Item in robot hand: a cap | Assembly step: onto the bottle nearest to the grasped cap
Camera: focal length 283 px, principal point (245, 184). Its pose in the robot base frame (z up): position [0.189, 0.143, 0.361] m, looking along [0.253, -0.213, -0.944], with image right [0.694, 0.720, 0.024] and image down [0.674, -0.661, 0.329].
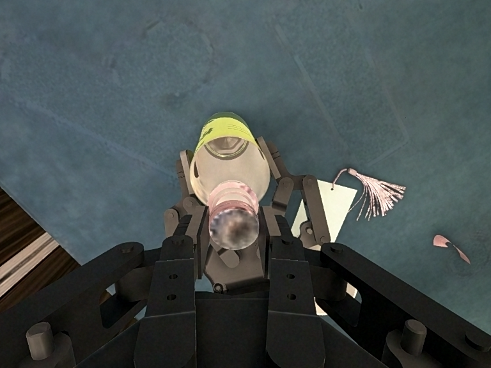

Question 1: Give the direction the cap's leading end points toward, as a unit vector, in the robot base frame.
[-0.06, 0.06, -1.00]

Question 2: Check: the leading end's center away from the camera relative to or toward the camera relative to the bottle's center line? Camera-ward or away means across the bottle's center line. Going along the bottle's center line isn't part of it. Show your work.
Leading end at (233, 221), bottle at (233, 211)
Gap along the axis ≈ 5.5 mm
Pushed straight on, it lands at (233, 217)
Its miss has a component of 6.0 px away from the camera
Scale that way ≈ 1.56 px/mm
Offset = 6.0 / 1.56 = 3.8 mm
Answer: away

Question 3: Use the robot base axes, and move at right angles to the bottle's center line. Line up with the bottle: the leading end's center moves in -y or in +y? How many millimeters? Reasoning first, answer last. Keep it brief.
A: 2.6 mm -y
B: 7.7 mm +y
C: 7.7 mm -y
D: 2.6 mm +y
Move right ≈ -0.3 mm, along [0.73, 0.69, 0.00]
Move away from the camera ≈ -3.9 mm, along [0.69, -0.73, 0.00]
y: -0.3 × 0.69 + -3.9 × -0.73 = 2.6 mm
Answer: D

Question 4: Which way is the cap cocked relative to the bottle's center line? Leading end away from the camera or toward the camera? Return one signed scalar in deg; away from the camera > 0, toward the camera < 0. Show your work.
Leading end at (233, 221)
10 mm back along its center line: (233, 231)
If it were straight, that would be at (233, 230)
The difference has a component of 1.5 px away from the camera
At about 1.66 px/mm, that's 1.5 / 1.66 = 0.9 mm
Its rear end leans asin(0.9 / 10) = 5° that way, so its leading end points toward the camera
Answer: -5

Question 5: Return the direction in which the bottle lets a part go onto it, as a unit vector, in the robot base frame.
[0.00, 0.00, -1.00]

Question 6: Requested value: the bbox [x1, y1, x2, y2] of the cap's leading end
[208, 199, 258, 242]

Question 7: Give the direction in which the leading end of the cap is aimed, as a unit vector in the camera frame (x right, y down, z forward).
[-0.03, -0.41, 0.91]

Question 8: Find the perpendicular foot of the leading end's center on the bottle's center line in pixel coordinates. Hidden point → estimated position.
(233, 215)

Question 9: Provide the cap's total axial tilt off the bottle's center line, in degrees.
5
